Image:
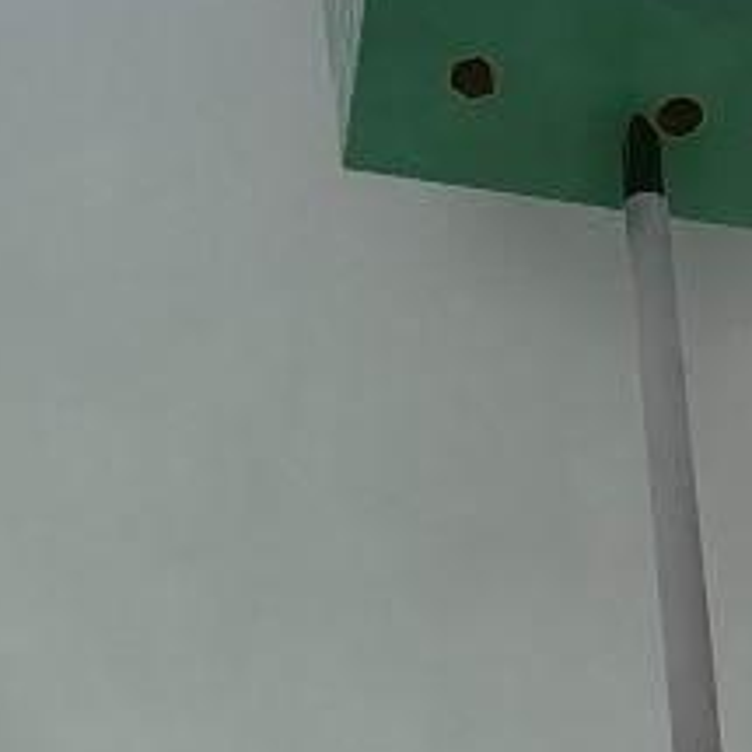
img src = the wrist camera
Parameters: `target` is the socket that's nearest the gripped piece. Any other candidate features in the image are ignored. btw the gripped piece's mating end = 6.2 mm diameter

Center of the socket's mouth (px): [679, 117]
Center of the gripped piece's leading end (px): [637, 117]
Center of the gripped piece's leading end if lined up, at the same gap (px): [680, 120]
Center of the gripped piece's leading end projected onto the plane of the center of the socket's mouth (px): [636, 114]
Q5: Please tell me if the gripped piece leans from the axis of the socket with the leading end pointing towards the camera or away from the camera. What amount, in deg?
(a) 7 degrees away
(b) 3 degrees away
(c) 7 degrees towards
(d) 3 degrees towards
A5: c
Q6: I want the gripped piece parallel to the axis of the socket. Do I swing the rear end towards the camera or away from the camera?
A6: Towards
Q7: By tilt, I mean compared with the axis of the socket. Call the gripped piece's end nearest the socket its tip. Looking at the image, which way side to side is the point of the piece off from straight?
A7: Right
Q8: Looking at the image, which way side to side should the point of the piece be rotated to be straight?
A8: Left
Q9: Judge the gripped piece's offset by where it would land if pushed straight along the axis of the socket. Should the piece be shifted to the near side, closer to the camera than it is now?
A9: No
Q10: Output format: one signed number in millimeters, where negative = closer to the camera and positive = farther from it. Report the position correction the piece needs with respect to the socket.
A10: 2
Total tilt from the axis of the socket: 10 degrees
